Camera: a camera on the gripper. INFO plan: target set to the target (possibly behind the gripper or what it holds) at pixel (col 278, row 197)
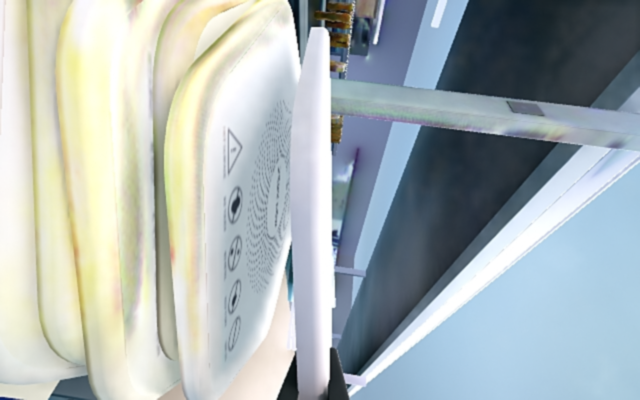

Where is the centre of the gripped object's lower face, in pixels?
(317,229)

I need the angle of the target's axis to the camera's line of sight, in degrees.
78.2

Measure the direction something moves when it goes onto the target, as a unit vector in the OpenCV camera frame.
[-0.99, -0.13, 0.05]

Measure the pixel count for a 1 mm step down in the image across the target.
1.3

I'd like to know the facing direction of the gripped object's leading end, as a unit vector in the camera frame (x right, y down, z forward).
[-1.00, 0.01, 0.05]

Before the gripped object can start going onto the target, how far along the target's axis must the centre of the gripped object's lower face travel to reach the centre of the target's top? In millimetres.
34 mm

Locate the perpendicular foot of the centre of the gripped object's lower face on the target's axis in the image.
(321,203)

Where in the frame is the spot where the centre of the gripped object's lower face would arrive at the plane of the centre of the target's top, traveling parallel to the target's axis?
(272,222)

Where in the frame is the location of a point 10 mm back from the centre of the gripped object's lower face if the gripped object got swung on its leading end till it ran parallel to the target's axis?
(330,231)

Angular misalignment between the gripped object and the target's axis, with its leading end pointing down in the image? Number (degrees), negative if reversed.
+7.9

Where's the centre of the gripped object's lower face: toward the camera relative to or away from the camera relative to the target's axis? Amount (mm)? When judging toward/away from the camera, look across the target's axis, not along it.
Unclear from this view: somewhere between 10 mm toward and 6 mm away. I'd look again from closer, or from another side.

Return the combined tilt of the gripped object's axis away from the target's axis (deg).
7.9
